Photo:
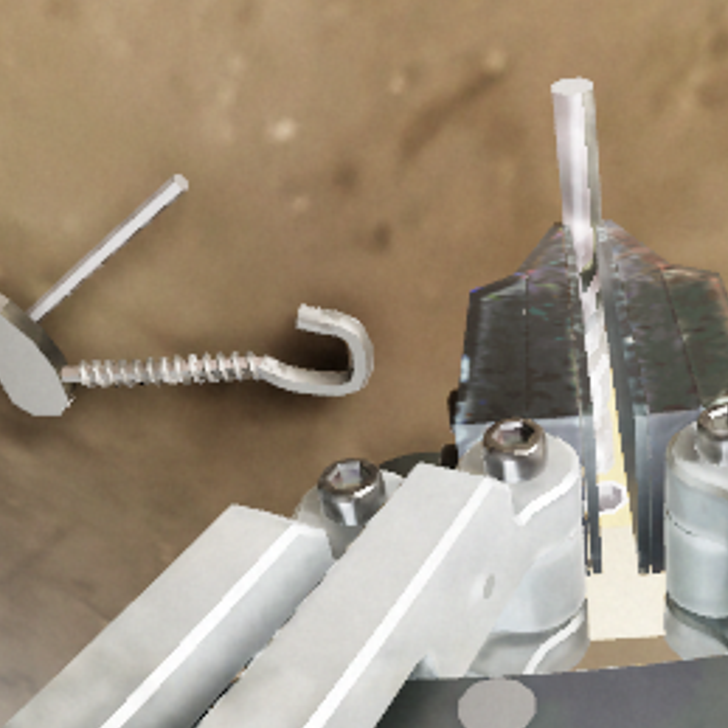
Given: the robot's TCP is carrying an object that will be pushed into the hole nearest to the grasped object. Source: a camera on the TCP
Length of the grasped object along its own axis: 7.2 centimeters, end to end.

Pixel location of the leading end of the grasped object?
(598, 463)

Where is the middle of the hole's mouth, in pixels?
(604, 497)

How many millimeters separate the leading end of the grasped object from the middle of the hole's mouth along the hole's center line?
11 mm

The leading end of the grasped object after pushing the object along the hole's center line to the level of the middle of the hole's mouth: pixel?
(607, 504)

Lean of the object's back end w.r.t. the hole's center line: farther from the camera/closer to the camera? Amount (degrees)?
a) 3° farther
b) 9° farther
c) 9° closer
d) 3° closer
d
